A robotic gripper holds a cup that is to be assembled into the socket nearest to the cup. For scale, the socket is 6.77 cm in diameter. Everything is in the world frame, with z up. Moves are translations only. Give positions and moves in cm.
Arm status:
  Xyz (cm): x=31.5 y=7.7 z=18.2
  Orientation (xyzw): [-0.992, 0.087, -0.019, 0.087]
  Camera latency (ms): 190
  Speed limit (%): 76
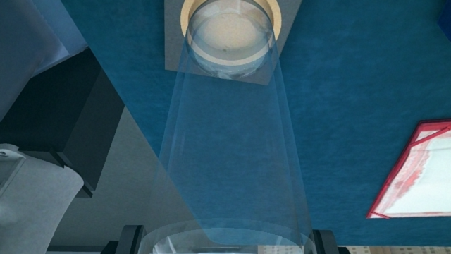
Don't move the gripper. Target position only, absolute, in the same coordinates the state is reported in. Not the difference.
x=31.5 y=7.7 z=18.2
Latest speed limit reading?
76%
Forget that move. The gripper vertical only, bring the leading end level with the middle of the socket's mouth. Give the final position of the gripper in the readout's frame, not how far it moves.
x=31.5 y=7.7 z=17.2
